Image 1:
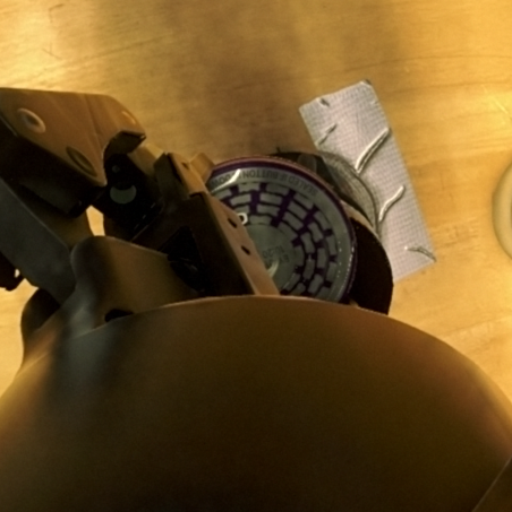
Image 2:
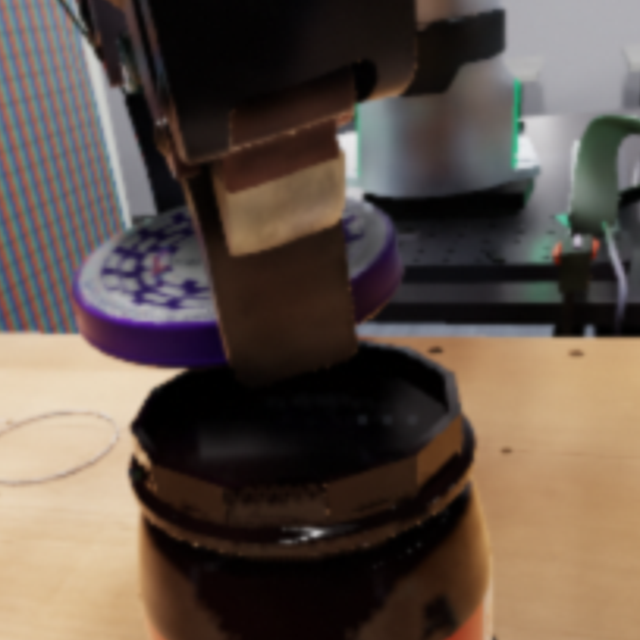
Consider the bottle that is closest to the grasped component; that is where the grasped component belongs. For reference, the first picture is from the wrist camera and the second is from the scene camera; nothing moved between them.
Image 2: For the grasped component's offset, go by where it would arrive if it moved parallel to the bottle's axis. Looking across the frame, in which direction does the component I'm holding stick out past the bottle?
To the left.
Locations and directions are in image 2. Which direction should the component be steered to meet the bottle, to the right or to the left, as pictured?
It should be steered to the right.
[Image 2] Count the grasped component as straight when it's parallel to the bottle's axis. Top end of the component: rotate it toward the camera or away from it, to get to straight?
Away
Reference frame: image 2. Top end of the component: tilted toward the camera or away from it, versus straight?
Toward
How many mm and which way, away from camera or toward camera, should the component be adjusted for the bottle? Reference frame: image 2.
28 mm toward the camera.
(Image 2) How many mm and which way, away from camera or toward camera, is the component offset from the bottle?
28 mm away from the camera.
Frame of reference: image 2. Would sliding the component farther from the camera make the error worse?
Yes
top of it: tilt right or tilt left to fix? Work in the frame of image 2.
right
